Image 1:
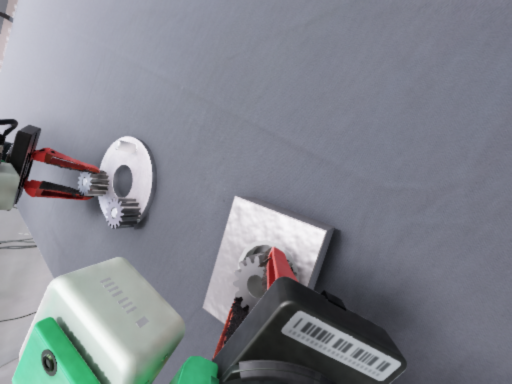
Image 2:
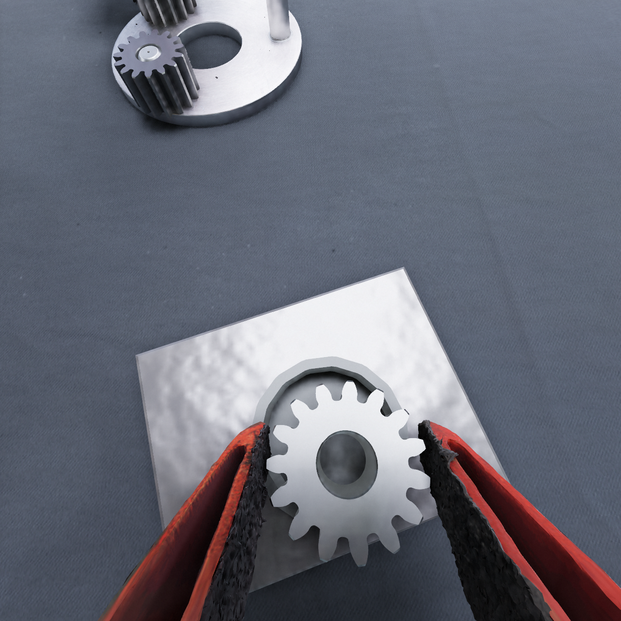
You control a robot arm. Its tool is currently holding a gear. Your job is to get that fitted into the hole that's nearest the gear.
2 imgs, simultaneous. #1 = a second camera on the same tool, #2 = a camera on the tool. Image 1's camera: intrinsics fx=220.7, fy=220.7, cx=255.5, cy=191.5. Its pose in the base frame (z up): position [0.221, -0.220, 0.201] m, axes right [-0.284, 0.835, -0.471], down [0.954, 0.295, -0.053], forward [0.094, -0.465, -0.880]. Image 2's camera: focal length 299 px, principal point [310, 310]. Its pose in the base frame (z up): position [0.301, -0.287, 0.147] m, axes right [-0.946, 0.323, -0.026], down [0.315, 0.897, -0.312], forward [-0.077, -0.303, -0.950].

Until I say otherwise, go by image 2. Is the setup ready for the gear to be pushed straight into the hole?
No. Swing the gear's rear end 5° toward the bottom of the picture, pivoting on its leading end. Move the gear 4.3 mm to the left and 6.8 mm toward the top of the picture. Then push it straight in.
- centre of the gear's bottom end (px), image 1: [273, 277]
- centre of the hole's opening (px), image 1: [266, 274]
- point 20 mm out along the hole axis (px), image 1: [254, 281]
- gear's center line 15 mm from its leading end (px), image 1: [263, 282]
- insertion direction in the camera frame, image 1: [0.47, 0.05, 0.88]
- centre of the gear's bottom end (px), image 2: [342, 458]
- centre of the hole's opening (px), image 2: [329, 435]
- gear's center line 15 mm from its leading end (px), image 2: [344, 461]
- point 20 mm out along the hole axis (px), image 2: [331, 441]
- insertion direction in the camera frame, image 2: [0.03, 0.31, 0.95]
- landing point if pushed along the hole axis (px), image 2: [342, 457]
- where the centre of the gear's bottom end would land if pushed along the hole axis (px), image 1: [275, 276]
